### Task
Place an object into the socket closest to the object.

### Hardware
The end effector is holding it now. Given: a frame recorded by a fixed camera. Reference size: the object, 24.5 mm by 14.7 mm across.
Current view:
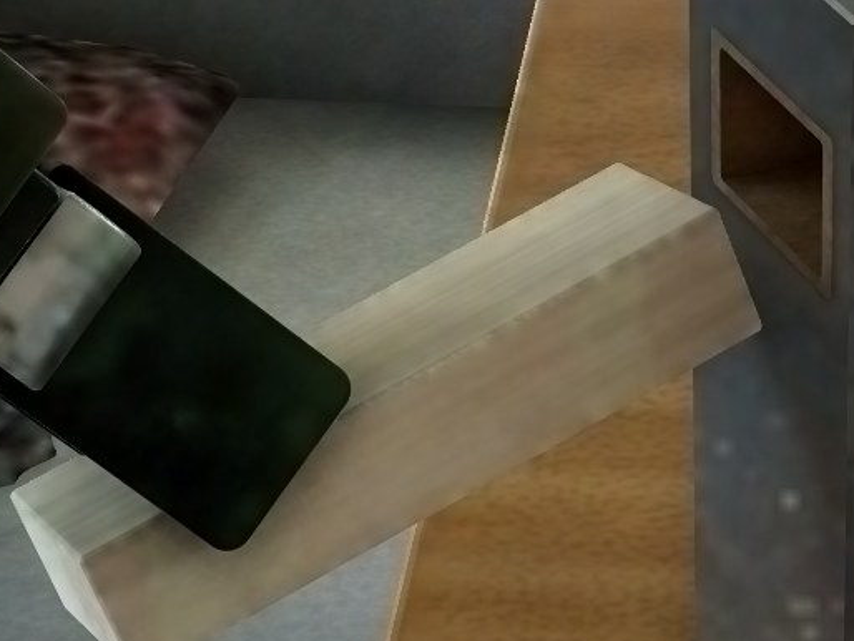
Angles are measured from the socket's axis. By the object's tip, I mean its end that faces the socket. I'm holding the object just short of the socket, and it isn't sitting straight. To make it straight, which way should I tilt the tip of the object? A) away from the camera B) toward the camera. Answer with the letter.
A

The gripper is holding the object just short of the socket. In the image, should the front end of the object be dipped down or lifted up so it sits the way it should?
down

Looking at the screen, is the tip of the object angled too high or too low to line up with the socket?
Too high

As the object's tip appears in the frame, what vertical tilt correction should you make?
Tip tilted down

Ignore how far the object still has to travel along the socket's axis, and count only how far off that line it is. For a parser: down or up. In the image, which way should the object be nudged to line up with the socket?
up

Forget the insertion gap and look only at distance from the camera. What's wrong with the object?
Too far from the camera.

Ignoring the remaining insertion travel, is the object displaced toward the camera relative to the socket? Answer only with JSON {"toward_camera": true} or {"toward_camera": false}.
{"toward_camera": false}
